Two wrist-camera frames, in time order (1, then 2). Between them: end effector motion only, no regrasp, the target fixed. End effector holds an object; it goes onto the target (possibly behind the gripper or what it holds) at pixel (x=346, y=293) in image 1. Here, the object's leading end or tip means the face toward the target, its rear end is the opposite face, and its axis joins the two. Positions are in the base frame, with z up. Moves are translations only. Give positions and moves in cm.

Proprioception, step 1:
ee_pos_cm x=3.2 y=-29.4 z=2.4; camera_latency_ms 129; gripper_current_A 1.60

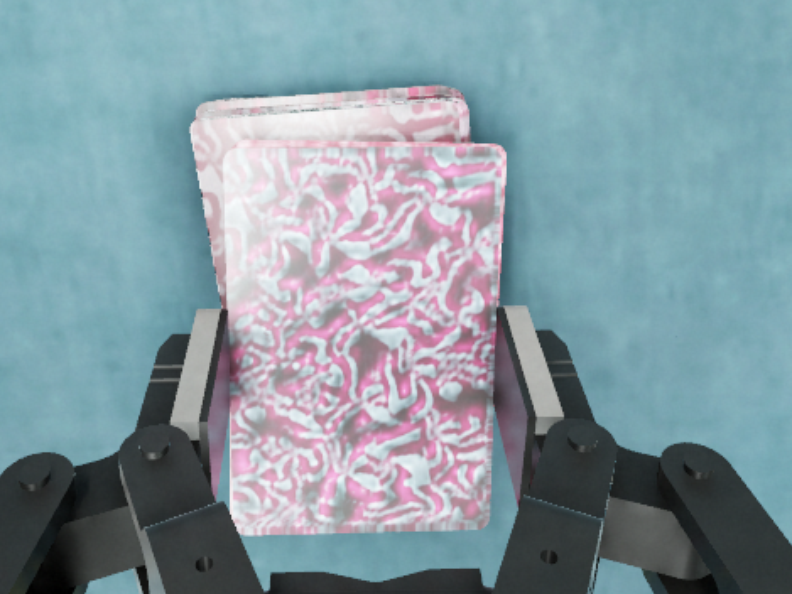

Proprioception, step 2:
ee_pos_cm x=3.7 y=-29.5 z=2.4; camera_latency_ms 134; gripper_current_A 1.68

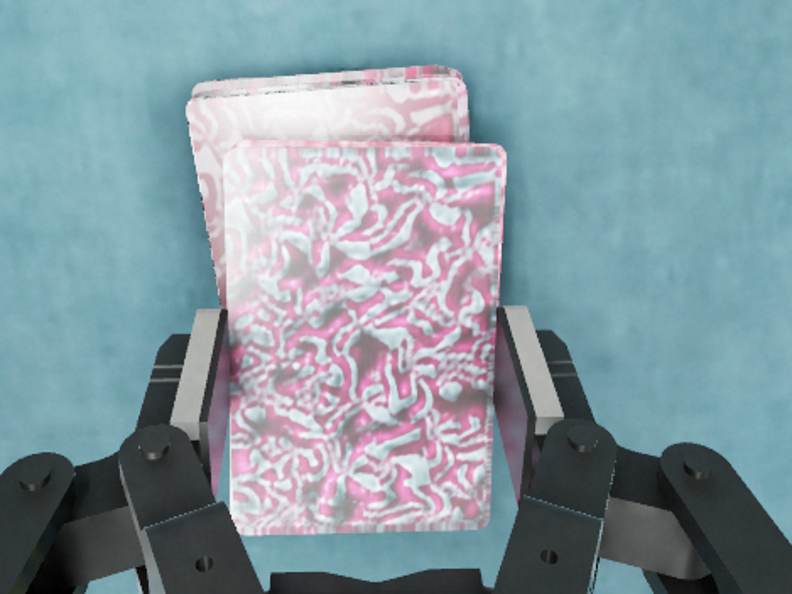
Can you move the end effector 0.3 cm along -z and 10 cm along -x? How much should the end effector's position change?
x=-10.0 y=0.0 z=-0.3
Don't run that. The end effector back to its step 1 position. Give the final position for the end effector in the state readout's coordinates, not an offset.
x=3.2 y=-29.4 z=2.4
